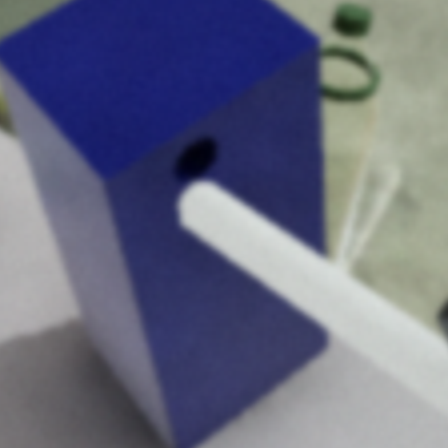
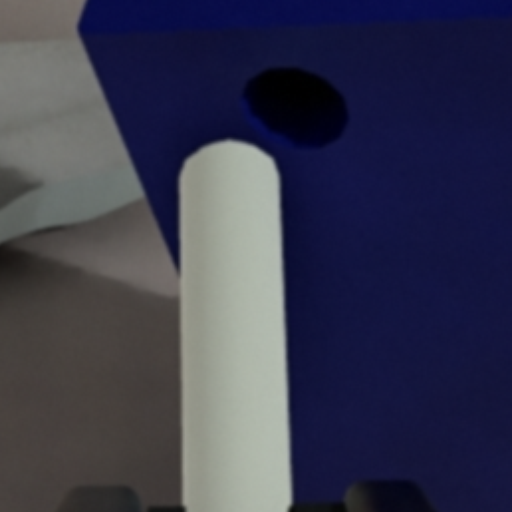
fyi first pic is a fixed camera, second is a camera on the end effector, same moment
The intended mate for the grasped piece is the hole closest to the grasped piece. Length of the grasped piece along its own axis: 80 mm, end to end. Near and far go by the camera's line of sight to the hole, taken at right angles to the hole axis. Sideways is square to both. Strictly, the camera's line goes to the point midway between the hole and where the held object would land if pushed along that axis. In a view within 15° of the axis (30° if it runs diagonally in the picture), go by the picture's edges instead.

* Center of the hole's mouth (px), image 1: [196, 160]
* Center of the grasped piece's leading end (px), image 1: [188, 197]
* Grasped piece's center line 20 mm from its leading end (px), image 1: [309, 281]
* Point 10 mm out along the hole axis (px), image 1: [241, 205]
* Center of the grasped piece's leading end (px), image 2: [228, 159]
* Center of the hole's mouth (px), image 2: [294, 109]
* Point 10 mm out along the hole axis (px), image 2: [264, 219]
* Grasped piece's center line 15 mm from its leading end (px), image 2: [233, 335]
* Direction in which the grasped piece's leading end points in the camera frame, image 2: [-0.02, -0.91, 0.40]
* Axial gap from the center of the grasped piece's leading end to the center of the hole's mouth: 3.7 mm
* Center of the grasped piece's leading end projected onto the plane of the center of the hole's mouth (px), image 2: [240, 120]
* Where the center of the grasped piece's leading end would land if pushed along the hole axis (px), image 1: [172, 180]
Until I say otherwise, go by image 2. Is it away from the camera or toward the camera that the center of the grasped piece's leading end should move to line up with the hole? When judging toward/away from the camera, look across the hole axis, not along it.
Toward
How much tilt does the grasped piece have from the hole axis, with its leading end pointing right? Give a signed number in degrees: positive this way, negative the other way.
-14
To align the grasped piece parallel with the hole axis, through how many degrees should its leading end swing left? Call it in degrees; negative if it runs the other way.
-14
